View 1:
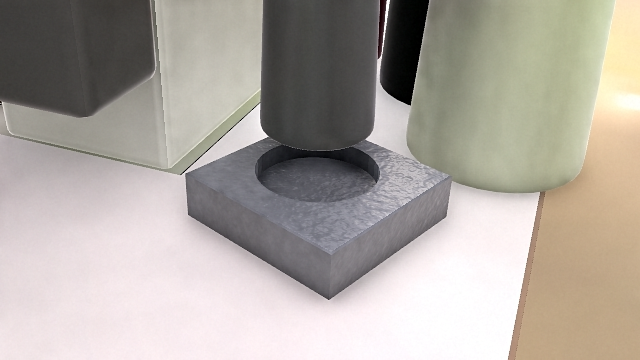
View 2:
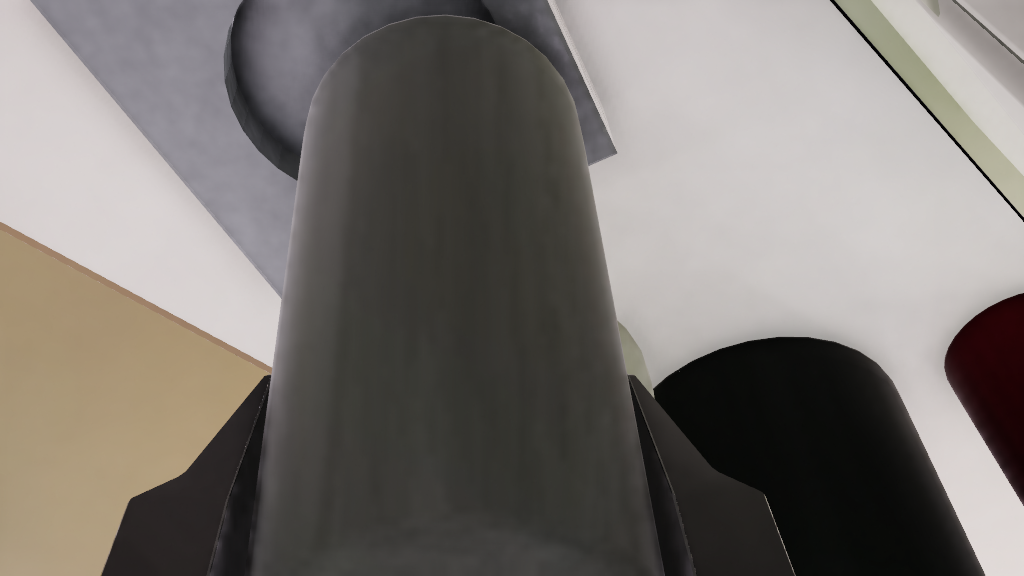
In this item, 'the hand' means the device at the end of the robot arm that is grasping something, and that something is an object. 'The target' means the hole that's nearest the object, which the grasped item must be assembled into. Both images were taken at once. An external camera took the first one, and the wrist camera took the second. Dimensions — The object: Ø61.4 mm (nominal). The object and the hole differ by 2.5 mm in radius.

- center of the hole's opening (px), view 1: (317, 169)
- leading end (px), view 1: (317, 125)
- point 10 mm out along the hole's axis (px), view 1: (318, 152)
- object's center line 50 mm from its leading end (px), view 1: (320, 36)
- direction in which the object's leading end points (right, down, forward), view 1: [-0.03, 0.86, 0.51]
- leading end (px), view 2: (444, 141)
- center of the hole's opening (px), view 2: (369, 83)
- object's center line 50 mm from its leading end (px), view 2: (448, 276)
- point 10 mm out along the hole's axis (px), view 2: (367, 103)
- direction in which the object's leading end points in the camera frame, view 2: [-0.07, -0.63, 0.78]
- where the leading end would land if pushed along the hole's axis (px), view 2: (442, 105)
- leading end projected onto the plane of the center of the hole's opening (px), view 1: (316, 152)
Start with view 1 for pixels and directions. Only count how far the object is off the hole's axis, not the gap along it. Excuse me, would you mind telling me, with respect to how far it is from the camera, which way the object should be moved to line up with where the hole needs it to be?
Nearer the camera
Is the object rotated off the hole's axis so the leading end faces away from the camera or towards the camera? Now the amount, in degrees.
away, 1°
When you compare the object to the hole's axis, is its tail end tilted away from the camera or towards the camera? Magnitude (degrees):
towards, 1°
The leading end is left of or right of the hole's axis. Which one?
left
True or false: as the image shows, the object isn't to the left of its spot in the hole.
False
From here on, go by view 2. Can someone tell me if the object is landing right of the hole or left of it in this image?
It's landing right of it.
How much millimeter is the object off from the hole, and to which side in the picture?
17.6 mm to the right
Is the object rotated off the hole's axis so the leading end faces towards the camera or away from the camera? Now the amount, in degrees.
0°
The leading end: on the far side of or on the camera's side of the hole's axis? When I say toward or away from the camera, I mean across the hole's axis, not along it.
far side
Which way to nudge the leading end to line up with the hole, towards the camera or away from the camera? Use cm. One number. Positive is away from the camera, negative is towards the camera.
-0.50
